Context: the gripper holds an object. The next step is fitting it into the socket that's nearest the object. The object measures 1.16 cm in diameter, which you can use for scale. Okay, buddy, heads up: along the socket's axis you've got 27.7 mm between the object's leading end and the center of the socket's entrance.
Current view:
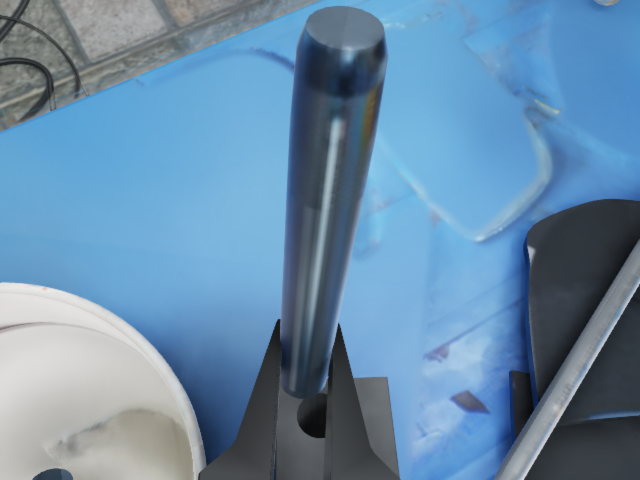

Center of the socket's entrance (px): (320,415)
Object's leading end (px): (302,375)
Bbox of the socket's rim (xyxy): [296, 393, 343, 438]
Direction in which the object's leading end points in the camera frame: [-0.08, 0.61, 0.79]
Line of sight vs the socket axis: 22°
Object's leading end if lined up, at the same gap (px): (319,368)
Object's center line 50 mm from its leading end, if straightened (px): (295,240)
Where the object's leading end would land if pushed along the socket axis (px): (305,420)

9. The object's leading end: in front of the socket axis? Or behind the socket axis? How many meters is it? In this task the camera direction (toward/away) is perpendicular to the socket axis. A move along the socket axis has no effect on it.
In front, 0.0015 m

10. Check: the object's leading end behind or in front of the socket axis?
In front

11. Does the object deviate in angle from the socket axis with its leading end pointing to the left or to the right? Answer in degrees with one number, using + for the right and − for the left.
-4

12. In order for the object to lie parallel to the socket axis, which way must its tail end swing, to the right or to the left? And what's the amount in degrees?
Left, 4°

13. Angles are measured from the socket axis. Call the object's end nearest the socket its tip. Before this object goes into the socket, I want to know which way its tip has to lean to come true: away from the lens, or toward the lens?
Toward the lens

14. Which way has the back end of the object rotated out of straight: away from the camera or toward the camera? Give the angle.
Toward the camera, 2°
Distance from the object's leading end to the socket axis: 0.0044 m
